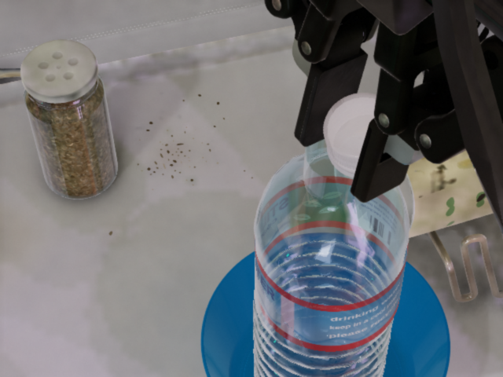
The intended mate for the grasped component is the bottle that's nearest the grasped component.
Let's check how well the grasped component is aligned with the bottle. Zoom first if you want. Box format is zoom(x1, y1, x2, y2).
zoom(270, 80, 470, 280)
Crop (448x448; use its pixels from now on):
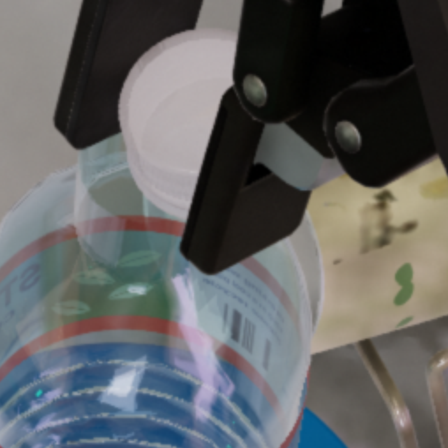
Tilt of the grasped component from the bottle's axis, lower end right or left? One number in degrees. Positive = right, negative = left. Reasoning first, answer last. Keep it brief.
Lower end at (214, 143)
10 mm back along its center line: (206, 114)
If it were straight, that would be at (218, 104)
The difference has a component of 11.5 px left
At about 6.37 px/mm, that's 11.5 / 6.37 = 1.8 mm
Its top leans asin(1.8 / 10) = 10° that way, so its lower end points right
=> +10
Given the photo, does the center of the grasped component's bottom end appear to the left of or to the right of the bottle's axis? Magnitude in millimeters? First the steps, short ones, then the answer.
Lower end at (214, 143), bottle at (151, 163)
Gap along the axis ≈ 14.1 mm
Pushed straight on, it lands at (209, 195)
Its miss has a component of 60.8 px right
Scale that way ≈ 6.06 px/mm
Offset = 60.8 / 6.06 = 10.0 mm
=> Right, 10.0 mm
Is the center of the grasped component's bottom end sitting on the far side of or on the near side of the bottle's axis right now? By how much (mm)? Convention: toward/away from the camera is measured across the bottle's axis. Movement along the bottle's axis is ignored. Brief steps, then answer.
Lower end at (214, 143), bottle at (151, 163)
Gap along the axis ≈ 14.1 mm
Pushed straight on, it lands at (209, 195)
Its miss has a component of 26.4 px to the near side
Scale that way ≈ 4.84 px/mm
Offset = 26.4 / 4.84 = 5.5 mm
=> Near side, 5.5 mm
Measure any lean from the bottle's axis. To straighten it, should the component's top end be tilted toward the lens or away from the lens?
Away from the lens, 11 degrees.
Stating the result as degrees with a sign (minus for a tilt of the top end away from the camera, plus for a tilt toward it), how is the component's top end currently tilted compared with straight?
+11°
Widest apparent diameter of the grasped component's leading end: 177 px
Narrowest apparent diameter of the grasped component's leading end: 155 px
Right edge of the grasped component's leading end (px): (303, 142)
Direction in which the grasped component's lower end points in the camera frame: [0.22, 0.42, 0.88]
